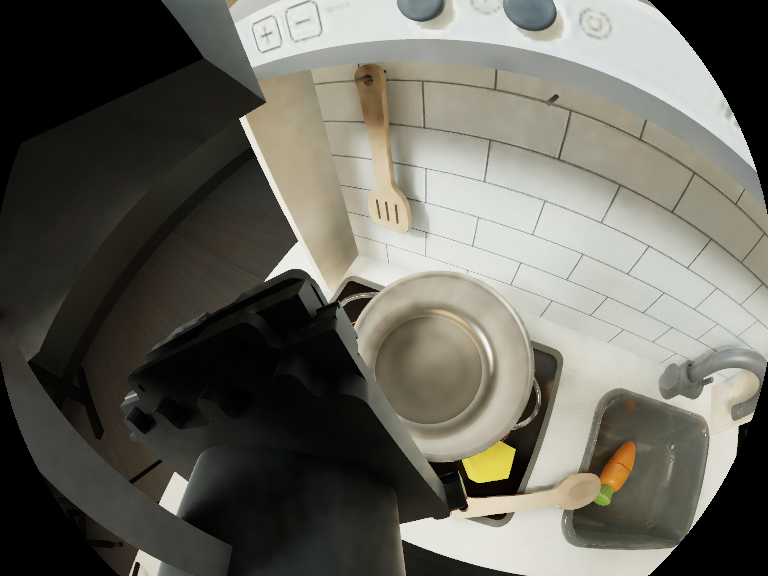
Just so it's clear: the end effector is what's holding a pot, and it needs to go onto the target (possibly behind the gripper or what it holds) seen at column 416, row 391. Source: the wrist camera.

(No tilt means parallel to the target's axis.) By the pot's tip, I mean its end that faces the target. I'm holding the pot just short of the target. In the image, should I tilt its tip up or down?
Down
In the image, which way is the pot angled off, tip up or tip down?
Tip up
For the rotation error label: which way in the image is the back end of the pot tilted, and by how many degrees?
Right, 9°
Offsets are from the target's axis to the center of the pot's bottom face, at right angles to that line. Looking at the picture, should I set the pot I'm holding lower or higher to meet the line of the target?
lower
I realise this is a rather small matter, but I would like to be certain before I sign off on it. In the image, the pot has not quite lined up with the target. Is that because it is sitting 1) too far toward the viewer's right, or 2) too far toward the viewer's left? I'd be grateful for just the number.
1
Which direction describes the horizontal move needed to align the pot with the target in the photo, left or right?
Left
